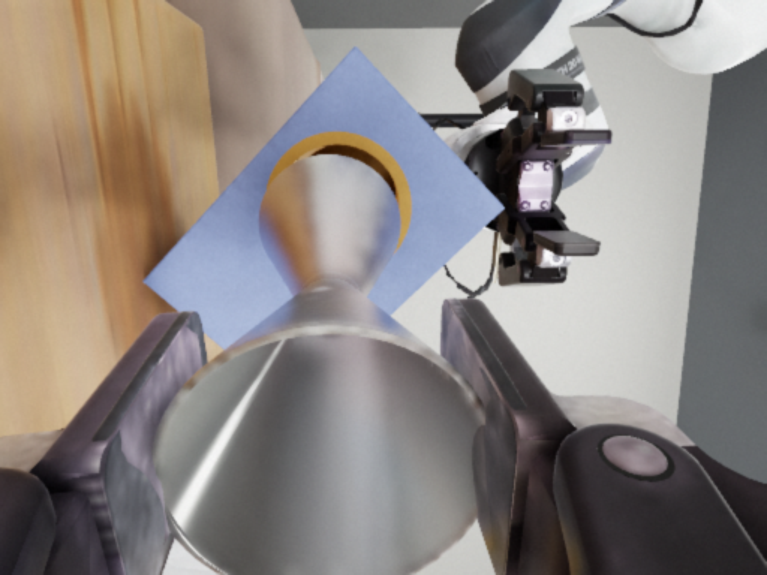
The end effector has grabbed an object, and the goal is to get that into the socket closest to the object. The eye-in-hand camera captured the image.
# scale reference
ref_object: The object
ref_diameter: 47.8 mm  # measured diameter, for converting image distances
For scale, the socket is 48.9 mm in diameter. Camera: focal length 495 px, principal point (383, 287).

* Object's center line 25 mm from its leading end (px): (330, 249)
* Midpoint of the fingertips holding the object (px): (325, 357)
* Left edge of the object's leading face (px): (258, 228)
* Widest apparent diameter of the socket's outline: 124 px
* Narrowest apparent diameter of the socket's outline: 121 px
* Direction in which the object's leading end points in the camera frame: [-0.10, -0.38, 0.92]

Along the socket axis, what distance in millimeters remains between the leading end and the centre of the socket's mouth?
Unclear from nearly end-on: probably 20 to 41 mm. A side view would settle it.
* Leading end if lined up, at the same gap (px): (331, 220)
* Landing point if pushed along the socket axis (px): (337, 213)

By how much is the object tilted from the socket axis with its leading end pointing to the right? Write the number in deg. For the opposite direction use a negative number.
-4.7

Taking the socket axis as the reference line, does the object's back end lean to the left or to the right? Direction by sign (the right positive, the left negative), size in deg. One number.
+4.7

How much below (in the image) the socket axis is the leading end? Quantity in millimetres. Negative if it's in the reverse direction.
+2.0

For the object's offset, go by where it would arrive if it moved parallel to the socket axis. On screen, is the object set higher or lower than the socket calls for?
lower

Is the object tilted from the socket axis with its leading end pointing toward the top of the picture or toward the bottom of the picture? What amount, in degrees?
6.0° up

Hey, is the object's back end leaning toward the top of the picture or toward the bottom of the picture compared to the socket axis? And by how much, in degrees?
6.0° down
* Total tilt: 7.6°
